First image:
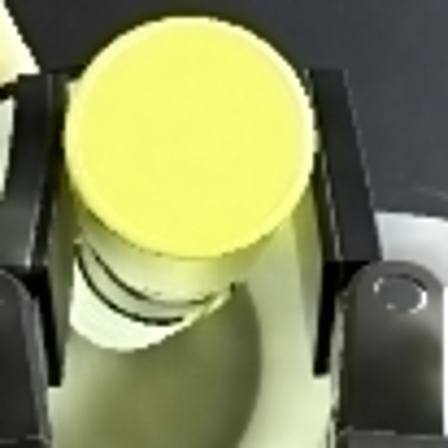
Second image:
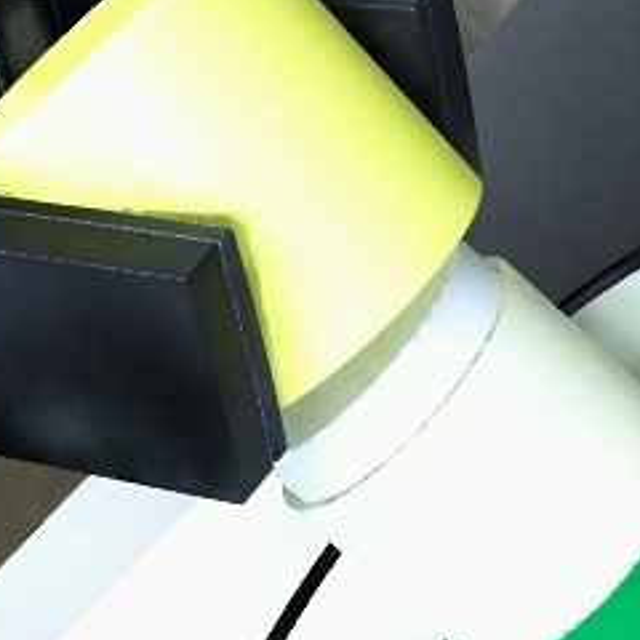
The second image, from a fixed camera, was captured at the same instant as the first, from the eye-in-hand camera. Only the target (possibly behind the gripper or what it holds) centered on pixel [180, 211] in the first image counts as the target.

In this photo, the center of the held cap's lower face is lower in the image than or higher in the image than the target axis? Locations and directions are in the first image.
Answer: higher
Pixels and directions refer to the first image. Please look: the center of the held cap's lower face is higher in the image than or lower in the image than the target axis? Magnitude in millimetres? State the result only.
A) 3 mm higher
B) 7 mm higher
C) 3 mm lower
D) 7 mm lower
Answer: A
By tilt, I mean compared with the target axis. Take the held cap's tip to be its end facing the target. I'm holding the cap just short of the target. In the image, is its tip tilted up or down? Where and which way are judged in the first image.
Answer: Down
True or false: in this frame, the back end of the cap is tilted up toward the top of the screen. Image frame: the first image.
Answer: True
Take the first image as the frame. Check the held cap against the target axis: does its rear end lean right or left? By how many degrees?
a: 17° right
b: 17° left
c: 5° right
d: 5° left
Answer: d
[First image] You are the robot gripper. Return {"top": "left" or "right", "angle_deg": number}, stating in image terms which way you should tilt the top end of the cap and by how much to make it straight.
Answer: {"top": "right", "angle_deg": 5}
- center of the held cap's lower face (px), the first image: (181, 190)
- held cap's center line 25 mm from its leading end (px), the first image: (188, 143)
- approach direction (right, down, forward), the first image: [-0.13, 0.18, 0.97]
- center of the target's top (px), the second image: (350, 343)
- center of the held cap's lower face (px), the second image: (340, 303)
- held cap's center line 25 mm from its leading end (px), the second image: (131, 76)
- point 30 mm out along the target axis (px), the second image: (74, 103)
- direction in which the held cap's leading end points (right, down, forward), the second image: [0.66, 0.72, 0.22]
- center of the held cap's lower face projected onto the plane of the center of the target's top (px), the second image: (370, 329)
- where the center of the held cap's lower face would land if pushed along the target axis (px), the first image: (178, 194)
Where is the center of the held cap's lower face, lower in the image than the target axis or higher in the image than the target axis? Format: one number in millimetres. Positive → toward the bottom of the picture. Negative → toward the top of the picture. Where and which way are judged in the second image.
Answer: -2
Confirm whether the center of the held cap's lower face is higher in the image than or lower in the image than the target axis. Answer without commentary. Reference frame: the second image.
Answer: higher
